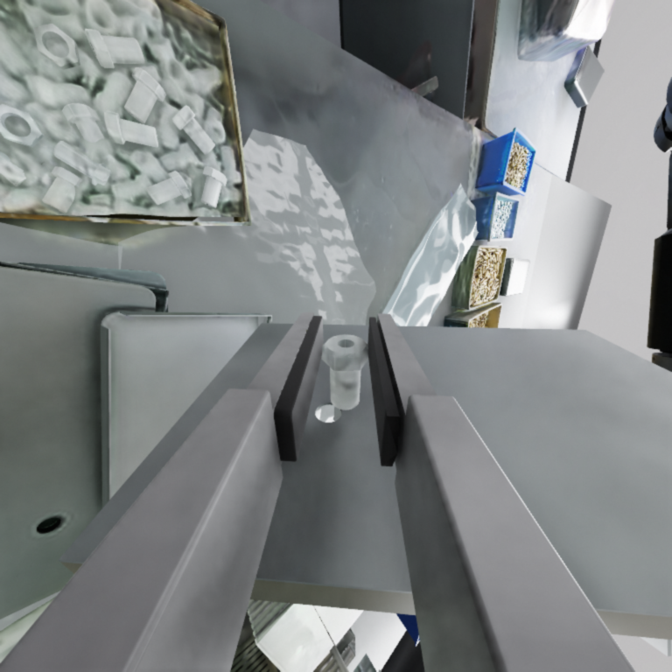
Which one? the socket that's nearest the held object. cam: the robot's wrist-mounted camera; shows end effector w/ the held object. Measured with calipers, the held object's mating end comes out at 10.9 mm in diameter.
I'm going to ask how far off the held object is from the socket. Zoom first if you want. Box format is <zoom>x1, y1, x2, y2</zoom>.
<zoom>280, 330, 460, 510</zoom>
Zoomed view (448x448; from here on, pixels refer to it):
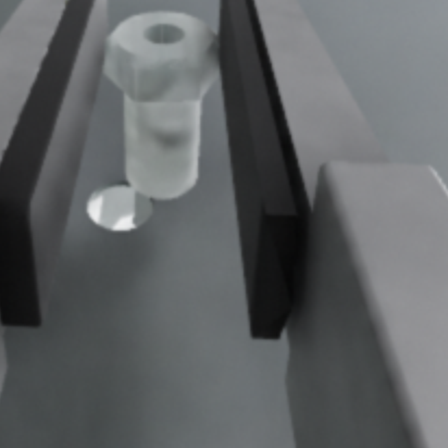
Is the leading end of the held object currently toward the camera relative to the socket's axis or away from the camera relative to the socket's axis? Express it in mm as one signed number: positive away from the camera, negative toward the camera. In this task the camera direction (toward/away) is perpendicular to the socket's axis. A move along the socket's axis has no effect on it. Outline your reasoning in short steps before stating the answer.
Leading end at (161, 176), socket at (120, 205)
Gap along the axis ≈ 11.4 mm
Pushed straight in, it lands at (160, 230)
Its miss has a component of 25.4 px toward the camera
Scale that way ≈ 4.51 px/mm
Offset = 25.4 / 4.51 = 5.6 mm
Final answer: -5.6
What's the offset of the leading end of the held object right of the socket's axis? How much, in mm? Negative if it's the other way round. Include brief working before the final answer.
Leading end at (161, 176), socket at (120, 205)
Gap along the axis ≈ 11.4 mm
Pushed straight in, it lands at (160, 230)
Its miss has a component of 39.7 px right
Scale that way ≈ 5.97 px/mm
Offset = 39.7 / 5.97 = 6.6 mm
Final answer: 6.6
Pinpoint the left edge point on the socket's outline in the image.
(87, 205)
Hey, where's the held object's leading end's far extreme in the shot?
(160, 152)
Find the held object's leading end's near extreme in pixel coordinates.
(162, 202)
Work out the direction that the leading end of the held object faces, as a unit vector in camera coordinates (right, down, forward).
[0.00, 0.89, 0.45]
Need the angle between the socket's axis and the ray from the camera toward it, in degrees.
45 deg
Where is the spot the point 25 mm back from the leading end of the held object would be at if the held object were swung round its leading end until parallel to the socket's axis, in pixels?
(162, 34)
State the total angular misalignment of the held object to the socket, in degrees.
0 deg
